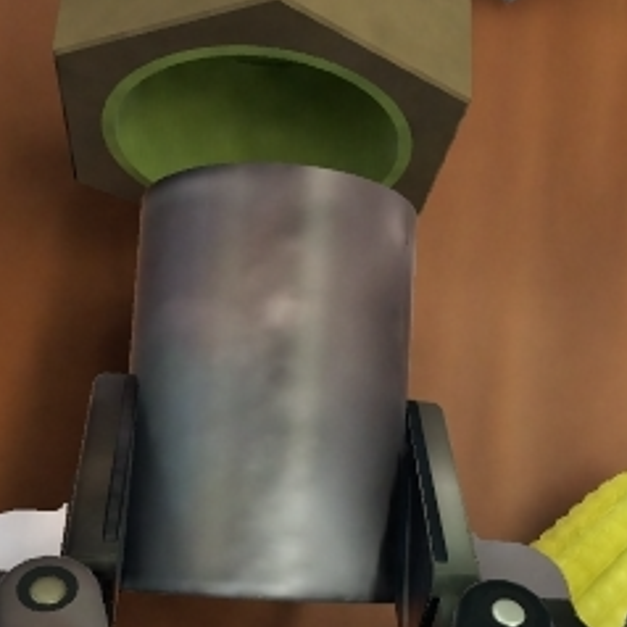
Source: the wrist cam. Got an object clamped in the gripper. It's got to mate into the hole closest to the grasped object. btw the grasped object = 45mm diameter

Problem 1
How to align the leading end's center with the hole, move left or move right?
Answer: left

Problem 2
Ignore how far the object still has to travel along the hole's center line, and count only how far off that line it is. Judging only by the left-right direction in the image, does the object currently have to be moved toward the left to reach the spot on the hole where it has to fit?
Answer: Yes

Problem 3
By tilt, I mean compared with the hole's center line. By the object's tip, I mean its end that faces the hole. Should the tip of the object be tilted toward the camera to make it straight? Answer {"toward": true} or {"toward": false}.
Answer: {"toward": false}

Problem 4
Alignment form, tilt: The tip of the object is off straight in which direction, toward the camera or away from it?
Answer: The tip is off straight by 10° toward the camera.

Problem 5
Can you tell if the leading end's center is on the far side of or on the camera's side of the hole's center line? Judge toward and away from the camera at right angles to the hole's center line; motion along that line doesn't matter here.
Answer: far side

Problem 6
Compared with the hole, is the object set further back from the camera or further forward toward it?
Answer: Further back

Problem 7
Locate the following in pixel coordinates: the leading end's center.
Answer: [280, 214]

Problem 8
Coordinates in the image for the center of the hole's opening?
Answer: [257, 145]

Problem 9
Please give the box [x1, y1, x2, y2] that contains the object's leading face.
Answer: [141, 160, 417, 256]

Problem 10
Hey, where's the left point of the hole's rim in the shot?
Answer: [115, 133]

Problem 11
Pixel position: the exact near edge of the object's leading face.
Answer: [286, 162]

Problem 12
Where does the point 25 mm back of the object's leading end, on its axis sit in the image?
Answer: [270, 363]

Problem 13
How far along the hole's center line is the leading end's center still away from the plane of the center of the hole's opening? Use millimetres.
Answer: 10.4 mm

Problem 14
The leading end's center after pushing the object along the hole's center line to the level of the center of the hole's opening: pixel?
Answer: [284, 160]
